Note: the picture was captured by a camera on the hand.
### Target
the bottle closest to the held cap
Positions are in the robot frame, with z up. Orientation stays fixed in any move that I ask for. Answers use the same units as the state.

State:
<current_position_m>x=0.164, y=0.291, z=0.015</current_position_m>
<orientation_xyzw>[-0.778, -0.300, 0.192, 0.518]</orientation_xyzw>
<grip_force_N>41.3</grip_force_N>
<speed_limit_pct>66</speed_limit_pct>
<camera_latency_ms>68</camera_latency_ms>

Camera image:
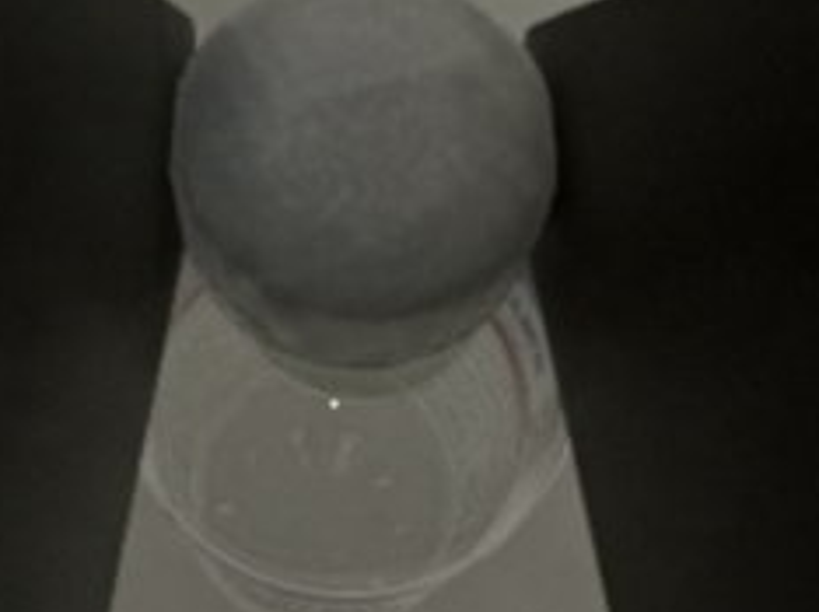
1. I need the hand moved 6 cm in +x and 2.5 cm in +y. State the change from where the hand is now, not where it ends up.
x=0.060, y=0.025, z=0.000
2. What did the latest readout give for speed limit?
66%
